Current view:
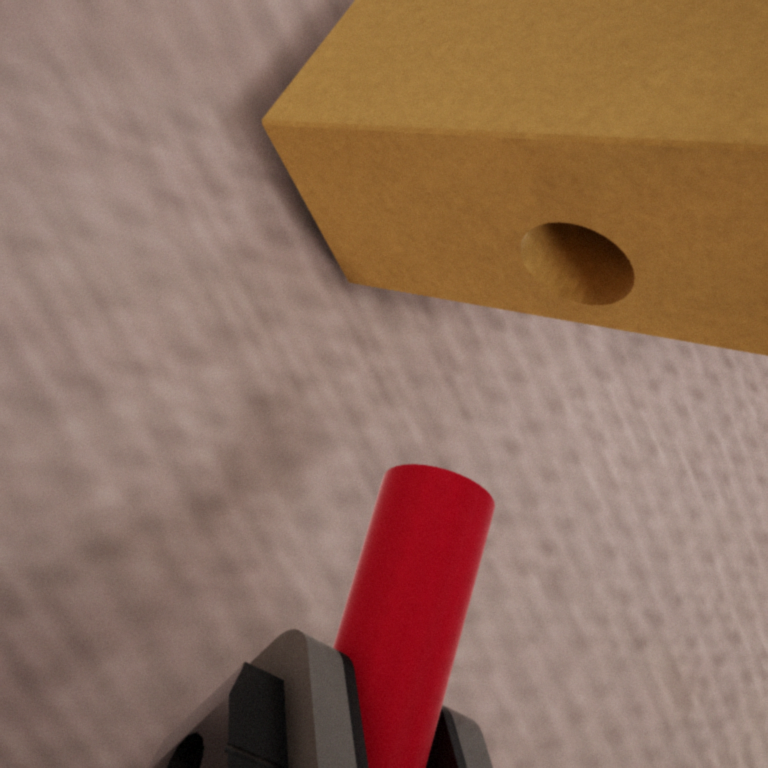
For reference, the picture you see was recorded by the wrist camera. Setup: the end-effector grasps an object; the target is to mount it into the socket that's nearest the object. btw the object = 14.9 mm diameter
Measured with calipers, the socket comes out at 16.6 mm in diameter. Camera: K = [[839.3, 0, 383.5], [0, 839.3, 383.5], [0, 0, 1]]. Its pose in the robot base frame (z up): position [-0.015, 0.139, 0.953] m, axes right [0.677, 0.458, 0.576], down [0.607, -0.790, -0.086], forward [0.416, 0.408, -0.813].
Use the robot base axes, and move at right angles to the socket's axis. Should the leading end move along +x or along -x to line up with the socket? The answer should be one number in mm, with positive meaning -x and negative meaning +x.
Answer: +1.8

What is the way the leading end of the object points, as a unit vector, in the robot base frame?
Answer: [-0.10, 0.98, -0.18]

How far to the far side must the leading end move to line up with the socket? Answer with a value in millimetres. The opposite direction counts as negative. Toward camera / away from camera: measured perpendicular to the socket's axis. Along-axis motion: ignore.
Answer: -6.9

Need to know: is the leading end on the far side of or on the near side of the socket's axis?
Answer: Far side

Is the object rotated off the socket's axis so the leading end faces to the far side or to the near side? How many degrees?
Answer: 5° to the far side

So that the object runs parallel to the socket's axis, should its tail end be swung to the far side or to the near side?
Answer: Far side

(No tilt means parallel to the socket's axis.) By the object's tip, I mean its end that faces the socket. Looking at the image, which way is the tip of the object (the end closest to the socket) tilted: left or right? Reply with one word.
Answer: left

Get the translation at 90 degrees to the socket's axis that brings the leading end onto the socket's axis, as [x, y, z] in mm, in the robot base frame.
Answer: [-1.8, 0.0, 7.2]

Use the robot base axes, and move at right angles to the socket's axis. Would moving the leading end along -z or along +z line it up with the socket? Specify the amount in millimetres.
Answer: 7.2 mm +z
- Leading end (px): [438, 493]
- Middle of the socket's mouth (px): [575, 265]
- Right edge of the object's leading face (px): [493, 511]
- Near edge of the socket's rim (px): [594, 230]
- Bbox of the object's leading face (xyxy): [383, 464, 495, 520]
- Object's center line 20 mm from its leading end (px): [396, 643]
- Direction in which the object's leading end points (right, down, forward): [0.28, -0.82, 0.51]

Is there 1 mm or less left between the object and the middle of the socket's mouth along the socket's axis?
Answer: No
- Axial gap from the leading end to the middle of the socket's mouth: 37.0 mm
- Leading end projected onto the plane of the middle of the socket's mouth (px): [545, 283]
